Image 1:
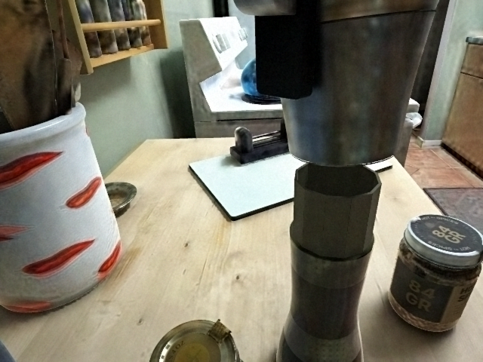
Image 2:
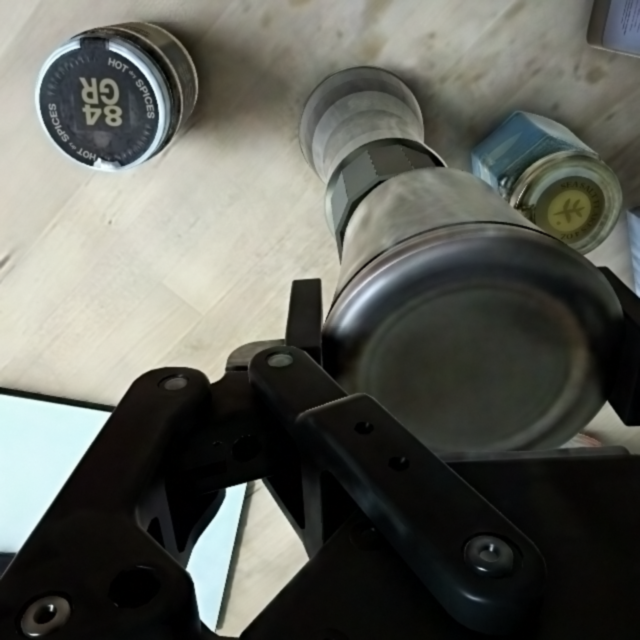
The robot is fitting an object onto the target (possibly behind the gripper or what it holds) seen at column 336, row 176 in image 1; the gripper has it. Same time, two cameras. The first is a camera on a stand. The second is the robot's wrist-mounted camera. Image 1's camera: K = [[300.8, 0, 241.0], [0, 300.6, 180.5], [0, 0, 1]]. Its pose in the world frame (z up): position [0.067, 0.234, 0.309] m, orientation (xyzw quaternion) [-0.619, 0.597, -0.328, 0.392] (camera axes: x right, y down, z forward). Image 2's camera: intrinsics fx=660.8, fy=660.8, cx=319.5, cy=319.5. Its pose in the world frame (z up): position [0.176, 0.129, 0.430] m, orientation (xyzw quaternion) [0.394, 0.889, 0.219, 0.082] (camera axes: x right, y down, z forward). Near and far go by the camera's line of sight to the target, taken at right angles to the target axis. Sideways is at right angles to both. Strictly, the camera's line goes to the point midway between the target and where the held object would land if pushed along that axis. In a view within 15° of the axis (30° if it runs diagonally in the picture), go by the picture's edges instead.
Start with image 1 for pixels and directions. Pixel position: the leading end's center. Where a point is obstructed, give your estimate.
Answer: [341, 147]
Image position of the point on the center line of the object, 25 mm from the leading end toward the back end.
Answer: [342, 92]
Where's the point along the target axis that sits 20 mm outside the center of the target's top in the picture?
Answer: [339, 139]
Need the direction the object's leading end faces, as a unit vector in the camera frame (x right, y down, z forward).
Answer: [0.11, 0.91, 0.40]
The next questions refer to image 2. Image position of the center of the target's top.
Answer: [403, 238]
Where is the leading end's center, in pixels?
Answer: [427, 247]
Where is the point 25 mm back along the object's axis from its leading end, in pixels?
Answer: [442, 290]
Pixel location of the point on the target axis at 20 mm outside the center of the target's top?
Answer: [413, 262]
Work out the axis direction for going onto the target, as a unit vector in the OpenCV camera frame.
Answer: [-0.03, -0.45, 0.89]
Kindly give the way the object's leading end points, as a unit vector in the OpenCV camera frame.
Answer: [-0.01, -0.53, 0.84]
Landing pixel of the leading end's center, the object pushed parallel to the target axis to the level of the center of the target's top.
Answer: [417, 226]
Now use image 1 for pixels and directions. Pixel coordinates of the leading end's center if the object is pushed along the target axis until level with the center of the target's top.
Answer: [337, 181]
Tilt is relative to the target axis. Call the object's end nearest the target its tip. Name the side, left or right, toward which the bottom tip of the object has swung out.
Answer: right
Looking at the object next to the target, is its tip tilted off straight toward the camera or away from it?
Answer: Its tip is tilted off toward the camera.
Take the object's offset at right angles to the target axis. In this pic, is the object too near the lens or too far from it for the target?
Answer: Too near
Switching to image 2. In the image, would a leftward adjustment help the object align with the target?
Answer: Yes
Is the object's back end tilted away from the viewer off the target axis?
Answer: yes
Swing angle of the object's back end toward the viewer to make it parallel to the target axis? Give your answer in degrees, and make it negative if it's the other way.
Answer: +4
